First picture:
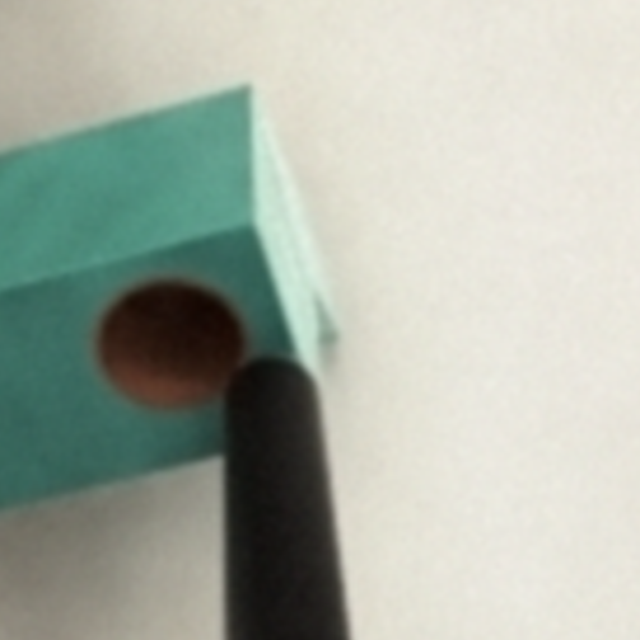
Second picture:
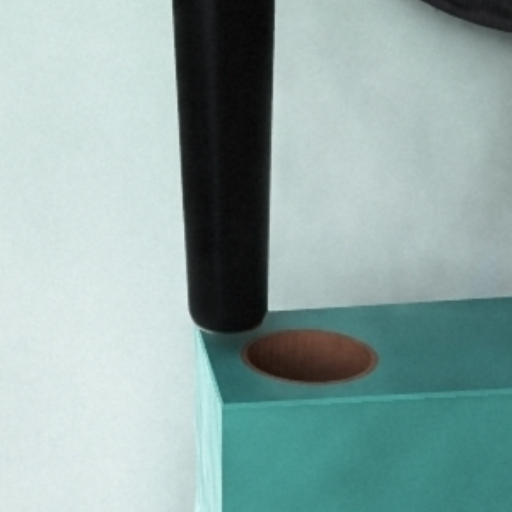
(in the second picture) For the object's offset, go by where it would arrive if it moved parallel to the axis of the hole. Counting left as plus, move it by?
-10.7 mm

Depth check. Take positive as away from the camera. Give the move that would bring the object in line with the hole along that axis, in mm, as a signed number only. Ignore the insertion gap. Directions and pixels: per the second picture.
-5.1
